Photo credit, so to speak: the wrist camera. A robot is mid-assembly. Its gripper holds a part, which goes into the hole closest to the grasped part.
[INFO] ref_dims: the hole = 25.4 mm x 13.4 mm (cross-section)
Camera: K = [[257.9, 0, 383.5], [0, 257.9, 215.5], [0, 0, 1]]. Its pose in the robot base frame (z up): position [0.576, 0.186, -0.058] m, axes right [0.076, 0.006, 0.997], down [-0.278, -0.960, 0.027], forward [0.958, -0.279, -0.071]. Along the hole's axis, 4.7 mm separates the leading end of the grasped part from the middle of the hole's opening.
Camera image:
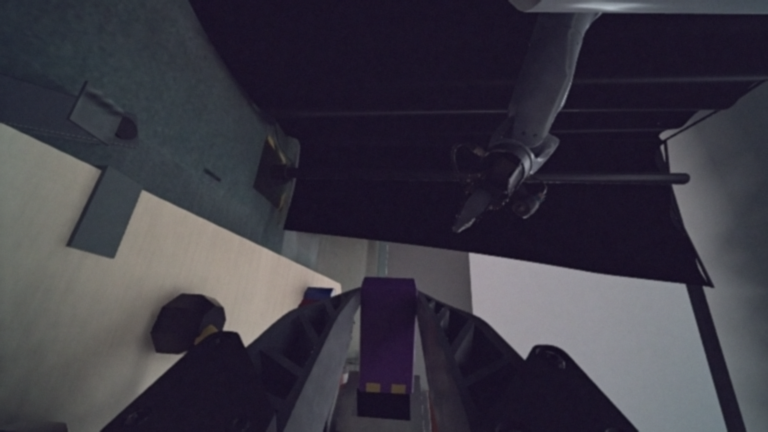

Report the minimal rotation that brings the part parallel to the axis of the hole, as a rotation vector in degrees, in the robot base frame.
[-1, 0, 10]
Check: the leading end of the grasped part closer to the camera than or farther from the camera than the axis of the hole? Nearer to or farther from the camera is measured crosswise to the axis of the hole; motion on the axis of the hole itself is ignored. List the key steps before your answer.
Leading end at (386,384), hole at (381,403)
Gap along the axis ≈ 4.7 mm
Pushed straight in, it lands at (385,391)
Its miss has a component of 11.4 px farther from the camera
Scale that way ≈ 2.1 px/mm
Offset = 11.4 / 2.1 = 5.4 mm
Answer: farther
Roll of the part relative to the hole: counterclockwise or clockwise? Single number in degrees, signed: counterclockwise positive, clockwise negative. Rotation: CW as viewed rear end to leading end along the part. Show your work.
Across its leading end, its midline runs from (360,382) to (412,385)
Matched to the hole, that would run from (360,381) to (412,386)
So it's rolled about 2° counterclockwise
Answer: 2
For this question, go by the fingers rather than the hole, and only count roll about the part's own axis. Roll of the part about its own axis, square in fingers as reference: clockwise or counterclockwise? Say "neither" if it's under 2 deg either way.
neither
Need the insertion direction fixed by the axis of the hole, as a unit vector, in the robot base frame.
[0.00, -1.00, 0.00]
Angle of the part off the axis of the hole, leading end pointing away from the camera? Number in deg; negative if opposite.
-9
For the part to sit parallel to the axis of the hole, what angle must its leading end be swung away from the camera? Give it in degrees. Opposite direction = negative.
9
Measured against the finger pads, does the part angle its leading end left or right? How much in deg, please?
0 deg
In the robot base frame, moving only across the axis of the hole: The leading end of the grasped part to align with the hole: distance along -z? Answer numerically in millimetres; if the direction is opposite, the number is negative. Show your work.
Move right ≈ -1.8 mm, along [0.07, 0.00, 1.00]
Move farther from the camera ≈ -5.5 mm, along [1.00, 0.00, -0.07]
z: -1.8 × 1.0 + -5.5 × -0.07 = -1.4 mm
Answer: 1.4
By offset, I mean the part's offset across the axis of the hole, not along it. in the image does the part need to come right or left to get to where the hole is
left
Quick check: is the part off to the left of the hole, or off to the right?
It's off to the right.
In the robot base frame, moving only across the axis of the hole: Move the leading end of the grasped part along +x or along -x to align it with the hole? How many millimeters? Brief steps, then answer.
Move right ≈ -1.8 mm, along [0.07, 0.00, 1.00]
Move farther from the camera ≈ -5.5 mm, along [1.00, 0.00, -0.07]
x: -1.8 × 0.07 + -5.5 × 1.0 = -5.6 mm
Answer: 5.6 mm -x
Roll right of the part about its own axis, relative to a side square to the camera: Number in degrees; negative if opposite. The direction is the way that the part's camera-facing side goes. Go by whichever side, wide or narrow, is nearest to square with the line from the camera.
0
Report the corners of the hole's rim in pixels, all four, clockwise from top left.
(356,387), (410,391), (410,421), (350,416)
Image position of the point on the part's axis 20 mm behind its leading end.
(387,343)
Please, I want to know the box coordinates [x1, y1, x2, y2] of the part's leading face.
[358, 373, 413, 395]
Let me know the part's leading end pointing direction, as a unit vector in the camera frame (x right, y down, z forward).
[-0.03, 0.99, 0.12]
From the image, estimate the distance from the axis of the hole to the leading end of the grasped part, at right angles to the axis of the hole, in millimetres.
5.8
